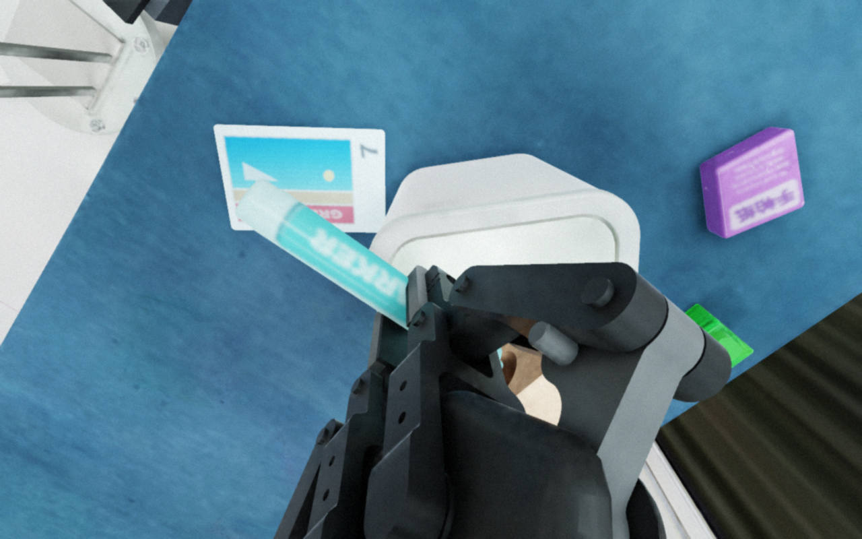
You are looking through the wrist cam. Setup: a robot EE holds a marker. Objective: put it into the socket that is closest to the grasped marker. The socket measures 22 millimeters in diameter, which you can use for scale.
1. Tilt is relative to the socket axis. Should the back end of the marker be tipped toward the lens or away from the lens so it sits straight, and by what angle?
Away from the lens, 2.7°

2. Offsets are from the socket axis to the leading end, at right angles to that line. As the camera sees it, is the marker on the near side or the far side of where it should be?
the near side
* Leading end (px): (501, 367)
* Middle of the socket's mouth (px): (498, 374)
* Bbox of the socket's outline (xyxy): [481, 350, 516, 398]
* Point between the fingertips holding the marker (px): (417, 310)
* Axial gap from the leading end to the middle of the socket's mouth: 1.3 mm
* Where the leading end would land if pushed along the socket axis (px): (504, 368)
